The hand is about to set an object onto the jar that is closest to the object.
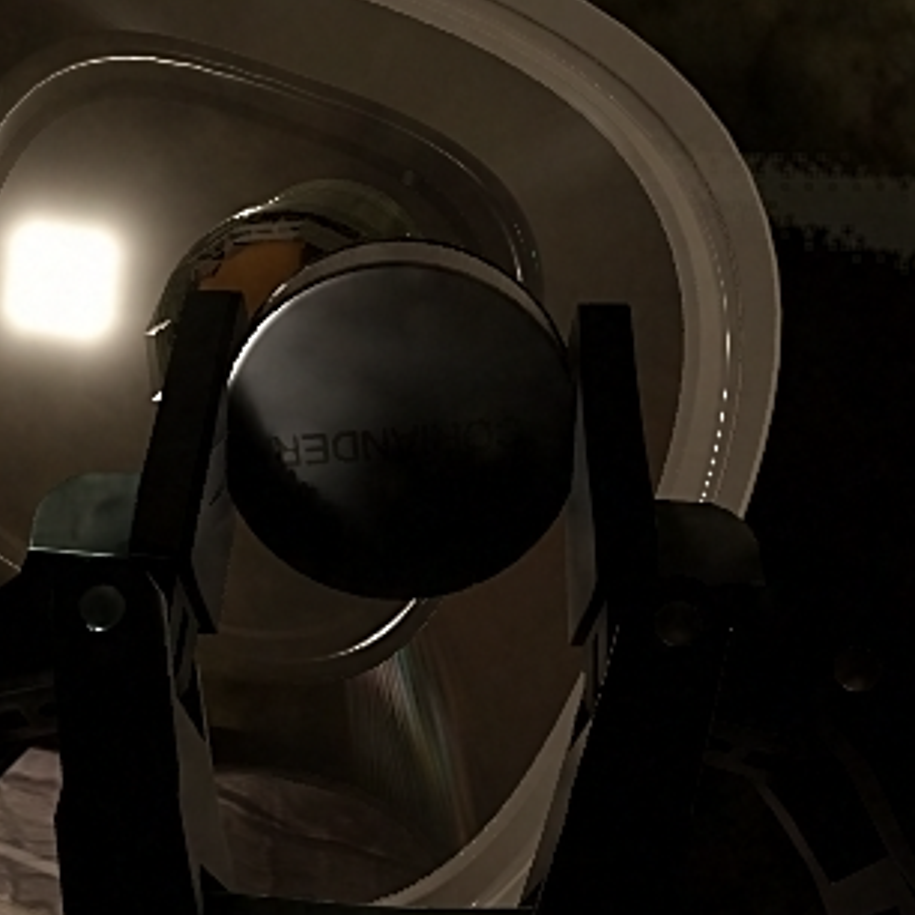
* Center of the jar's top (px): (276, 360)
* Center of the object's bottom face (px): (401, 404)
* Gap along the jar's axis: 8 mm
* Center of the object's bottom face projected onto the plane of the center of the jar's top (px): (403, 389)
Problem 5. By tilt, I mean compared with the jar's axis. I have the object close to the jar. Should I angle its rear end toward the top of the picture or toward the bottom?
Top
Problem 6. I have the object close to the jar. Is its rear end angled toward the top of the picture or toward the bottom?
Bottom
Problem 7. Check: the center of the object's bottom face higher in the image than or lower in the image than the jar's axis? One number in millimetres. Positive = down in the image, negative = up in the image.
4
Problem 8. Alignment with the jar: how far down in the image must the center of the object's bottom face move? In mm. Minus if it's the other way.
-4
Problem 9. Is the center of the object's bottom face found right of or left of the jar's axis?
Right
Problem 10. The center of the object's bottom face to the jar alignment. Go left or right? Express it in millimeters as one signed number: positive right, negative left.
-17
